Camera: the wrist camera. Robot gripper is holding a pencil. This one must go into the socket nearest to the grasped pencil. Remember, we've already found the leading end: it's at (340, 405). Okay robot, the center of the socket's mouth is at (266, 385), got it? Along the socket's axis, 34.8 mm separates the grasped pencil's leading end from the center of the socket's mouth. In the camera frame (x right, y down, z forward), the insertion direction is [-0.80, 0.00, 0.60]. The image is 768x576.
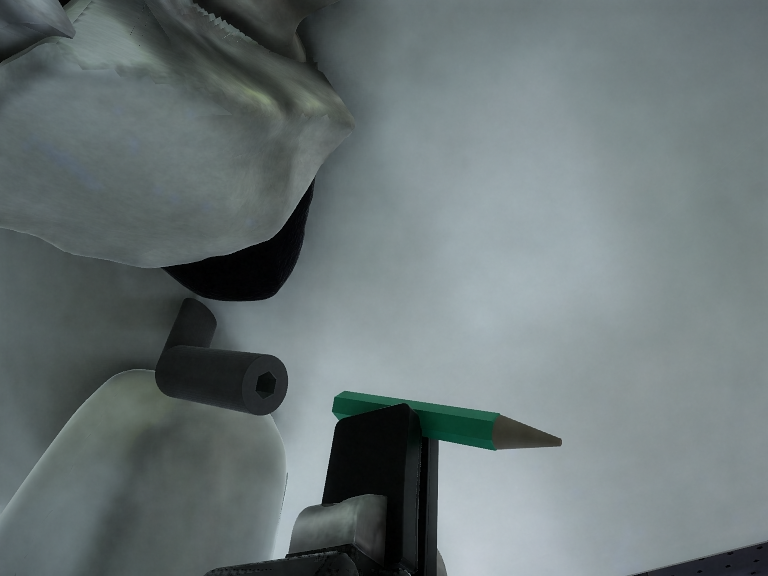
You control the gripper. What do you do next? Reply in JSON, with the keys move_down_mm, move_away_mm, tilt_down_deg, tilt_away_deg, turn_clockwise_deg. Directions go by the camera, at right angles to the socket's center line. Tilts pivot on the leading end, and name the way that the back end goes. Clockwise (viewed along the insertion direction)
{"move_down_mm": -2.3, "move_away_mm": 2.4, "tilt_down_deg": 0, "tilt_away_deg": 0, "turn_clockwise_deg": 0}
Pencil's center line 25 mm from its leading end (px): (414, 417)
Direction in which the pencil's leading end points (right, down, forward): [-0.80, 0.01, 0.60]
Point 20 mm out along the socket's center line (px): (310, 392)
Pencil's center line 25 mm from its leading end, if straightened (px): (414, 418)
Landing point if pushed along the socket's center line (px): (258, 391)
